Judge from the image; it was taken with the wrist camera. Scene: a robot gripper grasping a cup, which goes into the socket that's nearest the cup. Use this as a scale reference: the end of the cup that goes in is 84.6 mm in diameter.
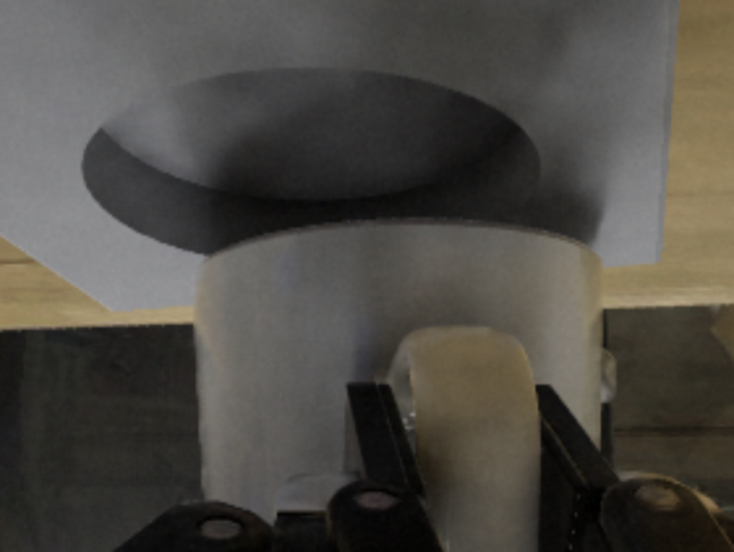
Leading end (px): (393, 276)
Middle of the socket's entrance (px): (310, 187)
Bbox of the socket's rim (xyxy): [81, 67, 539, 267]
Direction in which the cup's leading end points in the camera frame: [-0.01, -0.99, 0.11]
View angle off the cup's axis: 76°
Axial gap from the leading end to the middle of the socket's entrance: 9 mm
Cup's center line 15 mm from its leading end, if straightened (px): (394, 345)
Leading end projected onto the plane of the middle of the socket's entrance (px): (393, 236)
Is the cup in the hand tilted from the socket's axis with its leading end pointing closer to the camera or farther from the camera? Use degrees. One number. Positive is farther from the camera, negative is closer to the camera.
-6
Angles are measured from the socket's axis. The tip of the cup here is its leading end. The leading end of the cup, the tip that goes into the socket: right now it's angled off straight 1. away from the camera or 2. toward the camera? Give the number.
2
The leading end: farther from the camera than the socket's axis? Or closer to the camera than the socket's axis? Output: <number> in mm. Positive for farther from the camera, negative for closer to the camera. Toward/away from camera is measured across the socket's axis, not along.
+25
